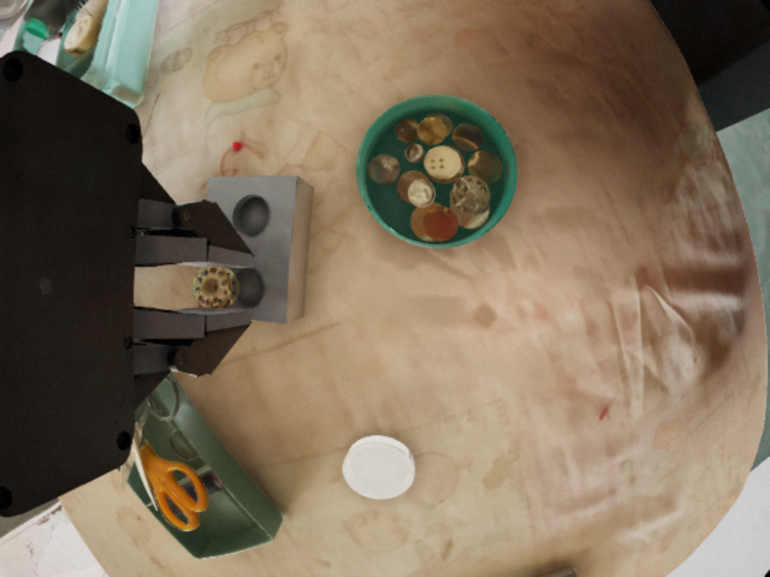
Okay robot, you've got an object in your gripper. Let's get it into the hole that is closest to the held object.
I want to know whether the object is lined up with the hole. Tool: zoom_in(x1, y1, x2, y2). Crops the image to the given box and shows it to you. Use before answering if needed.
zoom_in(180, 220, 310, 350)
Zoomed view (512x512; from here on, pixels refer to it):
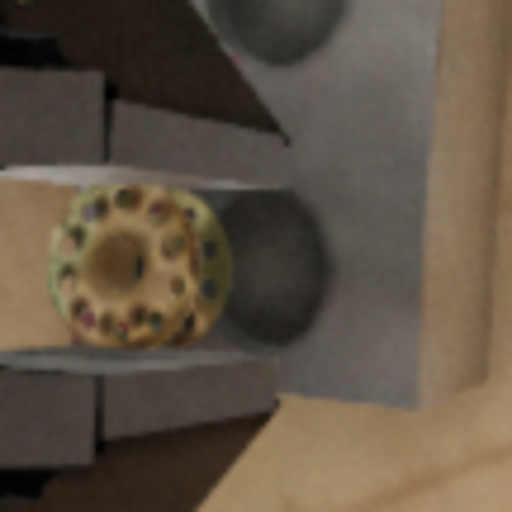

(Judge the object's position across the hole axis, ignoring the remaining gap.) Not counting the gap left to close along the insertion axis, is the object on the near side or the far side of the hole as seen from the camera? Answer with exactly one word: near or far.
far

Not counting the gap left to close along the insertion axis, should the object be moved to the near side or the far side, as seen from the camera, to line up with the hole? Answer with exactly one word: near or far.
near

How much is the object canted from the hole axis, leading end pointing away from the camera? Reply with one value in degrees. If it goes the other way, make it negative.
9

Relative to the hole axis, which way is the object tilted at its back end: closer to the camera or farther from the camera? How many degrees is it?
9° closer

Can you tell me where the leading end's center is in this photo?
[157, 269]

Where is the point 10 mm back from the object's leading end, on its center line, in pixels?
[126, 269]

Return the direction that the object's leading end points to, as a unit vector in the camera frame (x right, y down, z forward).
[-0.06, 0.00, 1.00]

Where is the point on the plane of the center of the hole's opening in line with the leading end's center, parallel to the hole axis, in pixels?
[221, 262]
